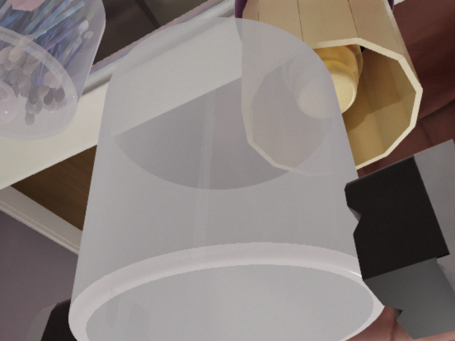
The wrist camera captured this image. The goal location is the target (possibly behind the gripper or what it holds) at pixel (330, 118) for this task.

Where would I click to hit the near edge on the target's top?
[334, 37]
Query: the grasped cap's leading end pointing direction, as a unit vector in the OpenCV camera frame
[-0.10, -0.81, 0.58]
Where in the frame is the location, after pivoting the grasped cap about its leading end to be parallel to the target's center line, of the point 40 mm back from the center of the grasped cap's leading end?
[215, 289]
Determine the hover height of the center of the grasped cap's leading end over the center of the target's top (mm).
8 mm
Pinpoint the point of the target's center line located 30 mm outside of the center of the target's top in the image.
[347, 219]
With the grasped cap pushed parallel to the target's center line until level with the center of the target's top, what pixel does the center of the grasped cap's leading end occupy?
[225, 96]
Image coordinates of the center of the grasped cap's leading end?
[224, 120]
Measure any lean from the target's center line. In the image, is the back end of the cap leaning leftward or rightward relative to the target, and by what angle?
Rightward, 4°
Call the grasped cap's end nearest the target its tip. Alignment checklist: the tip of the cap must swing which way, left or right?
right
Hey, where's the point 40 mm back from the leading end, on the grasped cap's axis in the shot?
[236, 293]
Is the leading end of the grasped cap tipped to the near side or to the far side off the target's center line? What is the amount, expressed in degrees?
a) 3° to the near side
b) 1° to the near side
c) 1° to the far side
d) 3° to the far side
a
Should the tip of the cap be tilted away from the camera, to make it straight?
Yes
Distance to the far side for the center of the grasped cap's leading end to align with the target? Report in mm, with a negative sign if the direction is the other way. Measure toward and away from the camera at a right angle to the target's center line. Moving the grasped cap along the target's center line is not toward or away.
+9
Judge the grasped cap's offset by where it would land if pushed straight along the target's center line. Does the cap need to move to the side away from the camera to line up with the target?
Yes
